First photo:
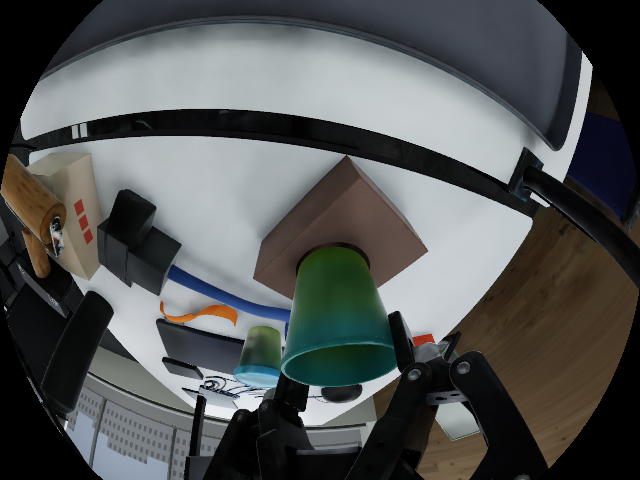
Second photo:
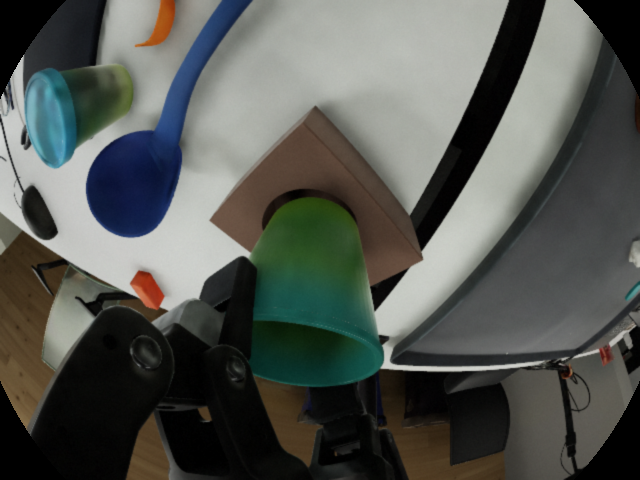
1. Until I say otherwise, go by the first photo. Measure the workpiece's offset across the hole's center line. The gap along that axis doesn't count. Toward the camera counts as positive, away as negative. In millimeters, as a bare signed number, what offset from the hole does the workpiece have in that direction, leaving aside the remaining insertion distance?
3
